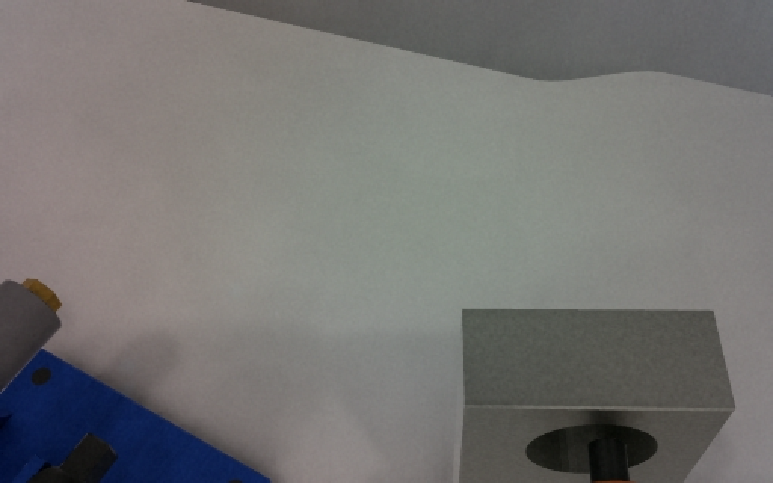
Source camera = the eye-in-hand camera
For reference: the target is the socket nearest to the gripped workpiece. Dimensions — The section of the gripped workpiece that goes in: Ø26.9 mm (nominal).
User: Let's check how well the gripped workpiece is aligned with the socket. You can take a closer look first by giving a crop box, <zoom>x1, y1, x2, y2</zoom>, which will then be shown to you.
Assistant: <zoom>453, 163, 773, 483</zoom>
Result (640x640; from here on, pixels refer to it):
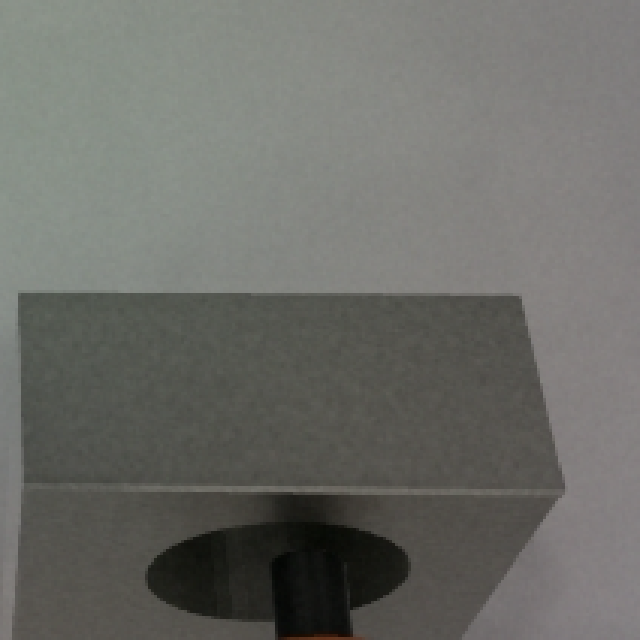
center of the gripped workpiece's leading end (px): (306, 560)
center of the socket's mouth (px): (275, 574)
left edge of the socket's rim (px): (146, 582)
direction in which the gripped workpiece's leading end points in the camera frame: [0.05, -0.83, 0.55]
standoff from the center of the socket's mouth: 1 mm
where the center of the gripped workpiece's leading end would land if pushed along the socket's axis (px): (305, 549)
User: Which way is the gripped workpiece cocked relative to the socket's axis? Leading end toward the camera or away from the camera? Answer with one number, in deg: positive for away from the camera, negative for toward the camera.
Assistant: -2
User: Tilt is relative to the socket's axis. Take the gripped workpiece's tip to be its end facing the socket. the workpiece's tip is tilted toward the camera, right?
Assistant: yes
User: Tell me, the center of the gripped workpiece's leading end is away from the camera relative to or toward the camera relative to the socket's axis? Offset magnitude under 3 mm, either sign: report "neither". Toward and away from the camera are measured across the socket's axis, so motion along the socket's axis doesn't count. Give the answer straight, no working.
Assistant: toward
